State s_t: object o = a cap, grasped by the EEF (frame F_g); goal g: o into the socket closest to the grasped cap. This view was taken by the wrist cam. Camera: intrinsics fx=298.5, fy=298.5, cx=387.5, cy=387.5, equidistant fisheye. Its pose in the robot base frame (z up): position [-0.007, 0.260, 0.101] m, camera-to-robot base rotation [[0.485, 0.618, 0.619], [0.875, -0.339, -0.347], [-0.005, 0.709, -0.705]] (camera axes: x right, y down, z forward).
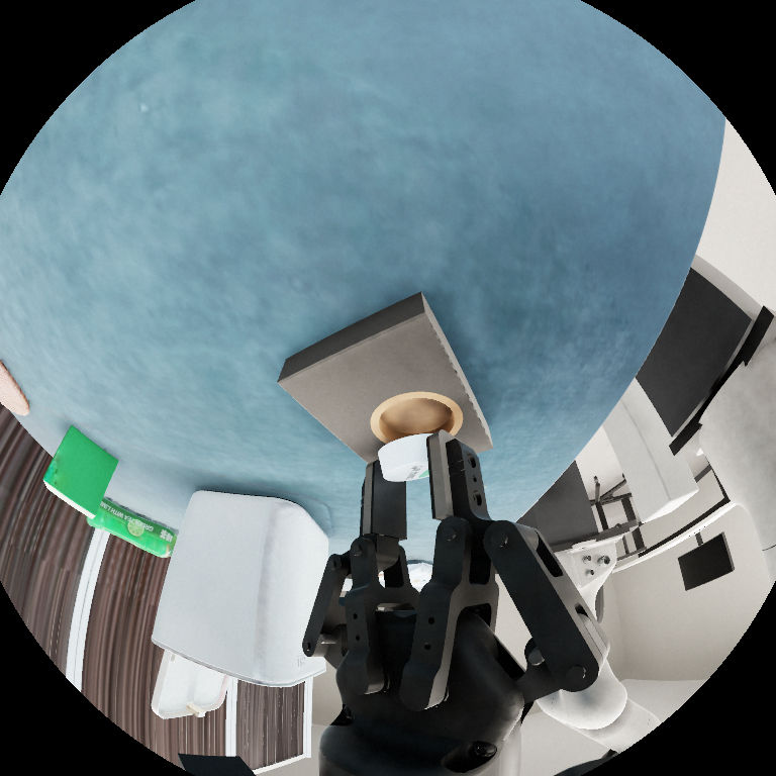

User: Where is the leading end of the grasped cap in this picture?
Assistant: (412, 447)

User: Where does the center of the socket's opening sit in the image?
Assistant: (416, 424)

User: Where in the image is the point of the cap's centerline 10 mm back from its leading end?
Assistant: (416, 467)

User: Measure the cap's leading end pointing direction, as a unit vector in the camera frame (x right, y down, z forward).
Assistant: [-0.17, -0.85, 0.50]

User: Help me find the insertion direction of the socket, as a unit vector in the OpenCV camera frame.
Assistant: [0.00, -0.71, 0.70]

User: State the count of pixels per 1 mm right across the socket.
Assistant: 2.1

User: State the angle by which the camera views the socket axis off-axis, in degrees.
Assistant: 52°

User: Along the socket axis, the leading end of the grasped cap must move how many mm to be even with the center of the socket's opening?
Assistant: 7.0 mm

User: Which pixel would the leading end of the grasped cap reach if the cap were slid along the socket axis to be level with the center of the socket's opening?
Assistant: (411, 435)

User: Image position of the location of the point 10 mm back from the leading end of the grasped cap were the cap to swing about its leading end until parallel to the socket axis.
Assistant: (413, 465)

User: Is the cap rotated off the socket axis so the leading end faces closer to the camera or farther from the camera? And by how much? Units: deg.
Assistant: closer, 15°

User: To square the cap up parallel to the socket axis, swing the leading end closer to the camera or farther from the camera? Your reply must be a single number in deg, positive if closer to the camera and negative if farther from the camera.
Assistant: -15

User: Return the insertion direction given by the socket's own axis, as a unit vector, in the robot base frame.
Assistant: [0.00, 0.00, -1.00]

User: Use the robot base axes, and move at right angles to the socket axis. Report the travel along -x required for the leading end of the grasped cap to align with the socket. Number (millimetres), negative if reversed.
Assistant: 7.2

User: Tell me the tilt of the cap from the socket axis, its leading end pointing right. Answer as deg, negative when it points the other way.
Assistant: -8

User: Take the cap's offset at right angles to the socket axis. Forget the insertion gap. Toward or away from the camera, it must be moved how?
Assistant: Toward the camera

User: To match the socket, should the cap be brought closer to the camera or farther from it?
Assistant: Closer

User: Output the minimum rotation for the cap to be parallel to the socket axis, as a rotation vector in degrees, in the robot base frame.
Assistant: [2, -17, 0]
